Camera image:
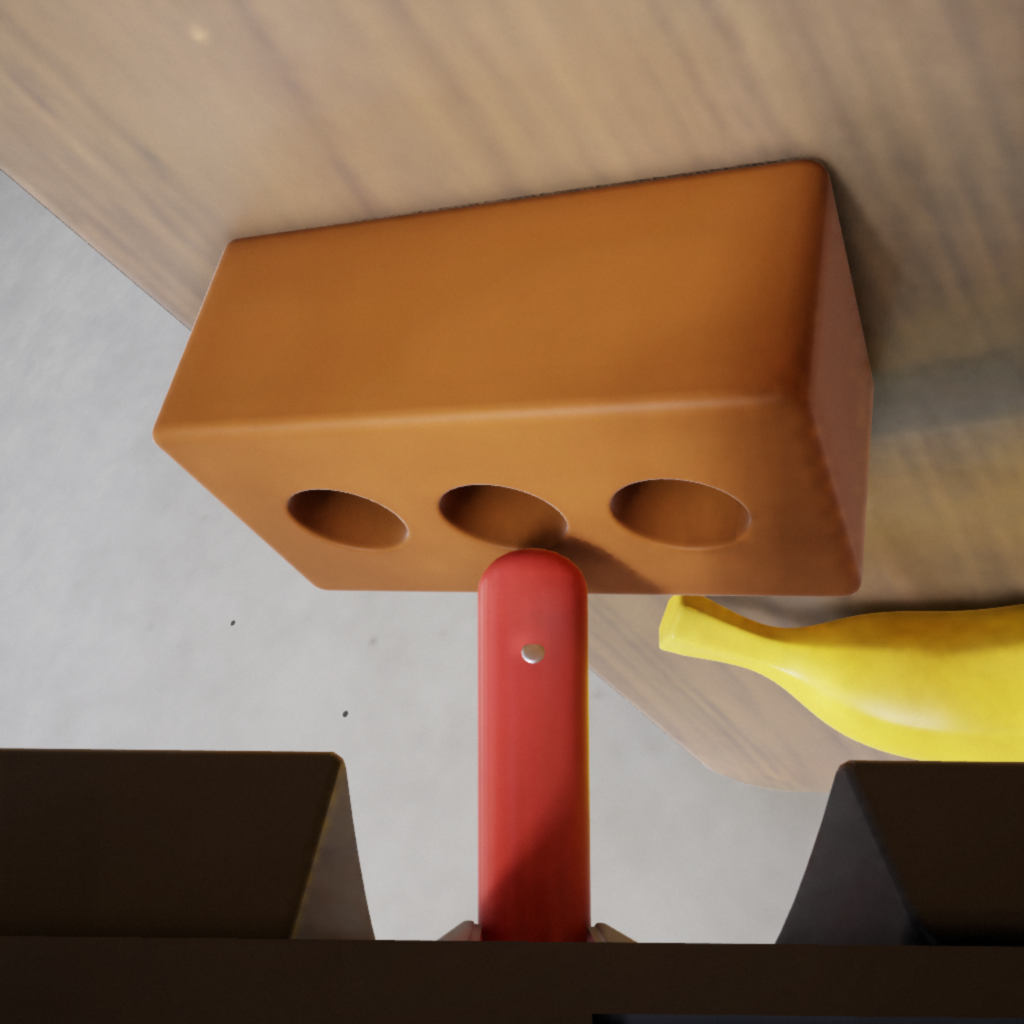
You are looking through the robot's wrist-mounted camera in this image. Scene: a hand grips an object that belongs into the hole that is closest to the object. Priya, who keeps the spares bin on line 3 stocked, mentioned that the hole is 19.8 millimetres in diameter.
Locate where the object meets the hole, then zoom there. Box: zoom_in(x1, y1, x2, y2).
zoom_in(180, 380, 780, 980)
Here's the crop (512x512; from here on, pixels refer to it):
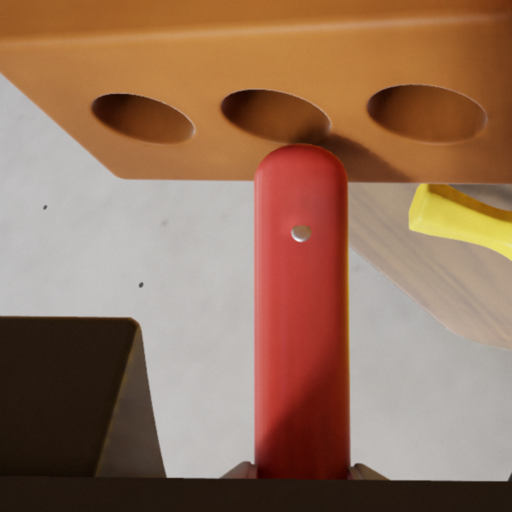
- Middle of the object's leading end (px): [300, 151]
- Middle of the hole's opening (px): [275, 118]
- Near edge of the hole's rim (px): [280, 91]
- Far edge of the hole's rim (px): [271, 142]
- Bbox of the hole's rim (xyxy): [221, 89, 330, 144]
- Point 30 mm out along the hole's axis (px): [242, 276]
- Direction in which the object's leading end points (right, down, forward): [0.00, -0.88, 0.48]
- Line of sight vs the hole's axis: 63 degrees
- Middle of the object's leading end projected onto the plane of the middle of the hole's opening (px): [303, 135]
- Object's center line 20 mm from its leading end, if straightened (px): [280, 254]
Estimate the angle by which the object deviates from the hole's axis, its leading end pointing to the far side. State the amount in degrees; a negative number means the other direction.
1
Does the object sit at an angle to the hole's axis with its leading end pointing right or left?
Left
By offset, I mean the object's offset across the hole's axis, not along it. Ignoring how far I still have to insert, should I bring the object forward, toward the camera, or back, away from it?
I should bring it forward.
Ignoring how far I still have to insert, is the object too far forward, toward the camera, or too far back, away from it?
It's too far back.
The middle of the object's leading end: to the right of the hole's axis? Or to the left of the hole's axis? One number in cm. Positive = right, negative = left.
0.56
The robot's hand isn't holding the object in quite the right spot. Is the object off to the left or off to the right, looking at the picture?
It's off to the right.
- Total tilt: 10 degrees
